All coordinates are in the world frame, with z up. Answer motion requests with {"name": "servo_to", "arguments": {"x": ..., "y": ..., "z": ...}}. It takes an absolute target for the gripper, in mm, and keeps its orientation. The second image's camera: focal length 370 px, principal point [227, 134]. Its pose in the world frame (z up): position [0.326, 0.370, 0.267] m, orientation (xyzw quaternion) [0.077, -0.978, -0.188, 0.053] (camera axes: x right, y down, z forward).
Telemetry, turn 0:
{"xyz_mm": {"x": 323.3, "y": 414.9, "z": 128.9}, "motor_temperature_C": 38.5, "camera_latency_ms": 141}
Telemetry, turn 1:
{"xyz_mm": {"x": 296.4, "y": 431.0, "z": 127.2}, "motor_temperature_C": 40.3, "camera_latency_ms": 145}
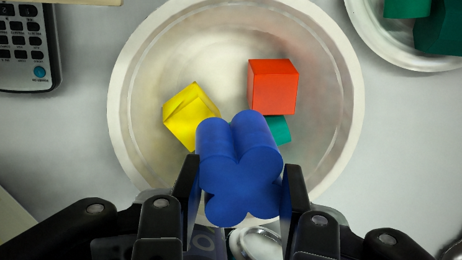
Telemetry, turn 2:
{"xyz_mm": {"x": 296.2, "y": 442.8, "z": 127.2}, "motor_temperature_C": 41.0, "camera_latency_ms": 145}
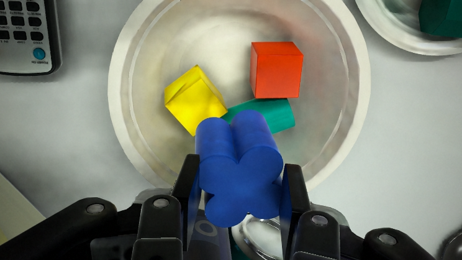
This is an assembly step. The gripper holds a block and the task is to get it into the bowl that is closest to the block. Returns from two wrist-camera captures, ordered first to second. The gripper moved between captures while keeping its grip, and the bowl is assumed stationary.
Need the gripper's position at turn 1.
{"x": 296.4, "y": 431.0, "z": 127.2}
